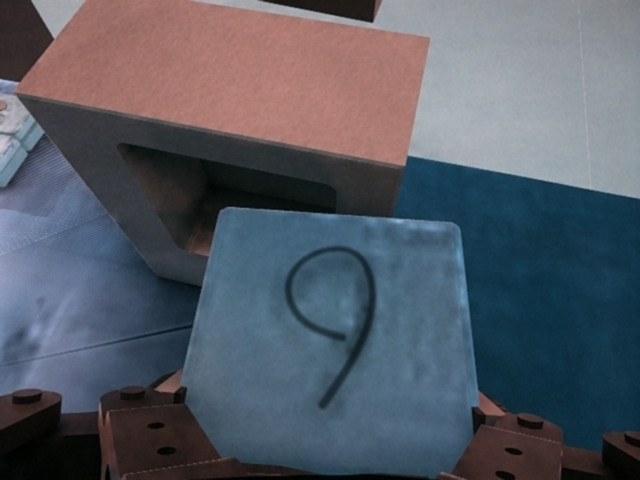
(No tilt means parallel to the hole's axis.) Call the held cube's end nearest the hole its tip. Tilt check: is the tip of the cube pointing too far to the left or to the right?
left
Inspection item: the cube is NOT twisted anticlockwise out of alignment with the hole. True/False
True
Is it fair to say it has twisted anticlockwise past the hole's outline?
No
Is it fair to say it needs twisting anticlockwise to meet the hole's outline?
Yes
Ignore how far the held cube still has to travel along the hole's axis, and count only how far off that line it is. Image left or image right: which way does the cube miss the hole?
Image right
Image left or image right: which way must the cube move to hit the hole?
Image left
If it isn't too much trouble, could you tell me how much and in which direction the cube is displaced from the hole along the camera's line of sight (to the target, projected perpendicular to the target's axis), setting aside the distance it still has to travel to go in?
11.3 mm toward the camera
